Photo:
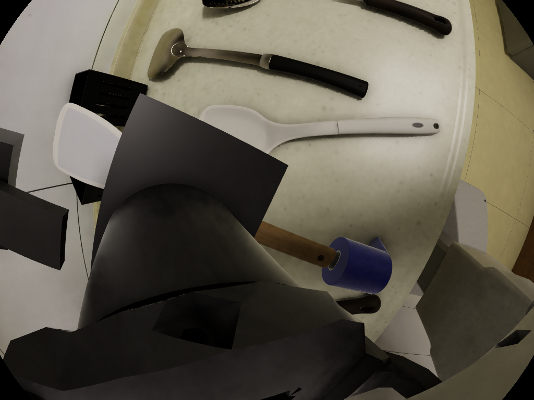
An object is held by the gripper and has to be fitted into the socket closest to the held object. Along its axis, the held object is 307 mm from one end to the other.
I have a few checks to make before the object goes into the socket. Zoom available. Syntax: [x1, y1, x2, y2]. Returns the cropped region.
[250, 180, 380, 310]
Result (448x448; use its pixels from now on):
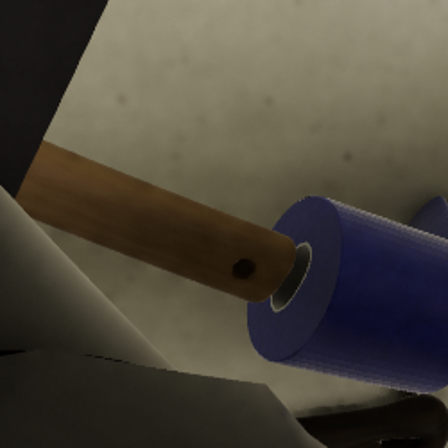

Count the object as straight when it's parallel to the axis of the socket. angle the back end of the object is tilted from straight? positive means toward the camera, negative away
+4°

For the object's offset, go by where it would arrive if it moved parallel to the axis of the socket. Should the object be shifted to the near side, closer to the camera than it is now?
No

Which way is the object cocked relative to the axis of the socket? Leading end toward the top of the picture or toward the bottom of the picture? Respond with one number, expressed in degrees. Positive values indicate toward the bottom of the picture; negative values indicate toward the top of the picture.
3
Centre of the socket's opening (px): (290, 277)
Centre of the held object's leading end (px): (282, 274)
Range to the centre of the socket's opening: 22.5 cm
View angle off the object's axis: 57°
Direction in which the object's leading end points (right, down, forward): [0.90, 0.40, 0.19]

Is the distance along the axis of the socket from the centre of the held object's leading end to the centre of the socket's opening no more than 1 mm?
No
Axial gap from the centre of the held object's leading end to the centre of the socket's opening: 13.2 mm
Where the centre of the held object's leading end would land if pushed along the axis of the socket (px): (321, 285)
